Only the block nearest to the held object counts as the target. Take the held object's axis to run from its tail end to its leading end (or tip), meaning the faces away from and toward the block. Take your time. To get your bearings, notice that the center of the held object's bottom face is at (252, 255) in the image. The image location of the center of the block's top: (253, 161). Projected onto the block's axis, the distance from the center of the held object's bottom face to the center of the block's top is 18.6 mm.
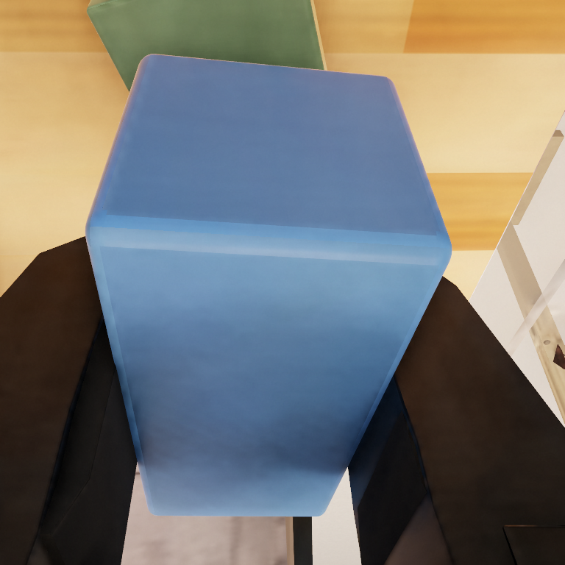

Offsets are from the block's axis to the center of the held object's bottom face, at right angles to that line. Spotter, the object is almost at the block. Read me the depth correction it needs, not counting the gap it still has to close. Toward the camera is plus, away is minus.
+3.3 mm
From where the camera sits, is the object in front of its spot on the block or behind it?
behind
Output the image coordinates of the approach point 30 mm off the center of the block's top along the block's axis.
(253, 301)
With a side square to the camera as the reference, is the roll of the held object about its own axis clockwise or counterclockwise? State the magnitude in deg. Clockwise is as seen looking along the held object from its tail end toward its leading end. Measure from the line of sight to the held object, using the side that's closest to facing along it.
3.6° clockwise
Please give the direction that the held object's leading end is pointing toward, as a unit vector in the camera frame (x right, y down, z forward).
[-0.03, -0.72, 0.69]
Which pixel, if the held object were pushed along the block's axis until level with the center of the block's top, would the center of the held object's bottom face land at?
(253, 176)
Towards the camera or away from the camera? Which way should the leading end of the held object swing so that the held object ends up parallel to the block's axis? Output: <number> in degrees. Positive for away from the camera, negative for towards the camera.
-4.4
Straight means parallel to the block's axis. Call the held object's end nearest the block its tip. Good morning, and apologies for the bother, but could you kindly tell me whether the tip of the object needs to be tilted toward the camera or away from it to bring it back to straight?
Toward
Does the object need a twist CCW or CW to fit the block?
It needs a 20.7° twist CCW.
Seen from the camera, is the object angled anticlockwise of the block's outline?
No
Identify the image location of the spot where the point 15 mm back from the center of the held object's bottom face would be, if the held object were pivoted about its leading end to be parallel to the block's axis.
(251, 337)
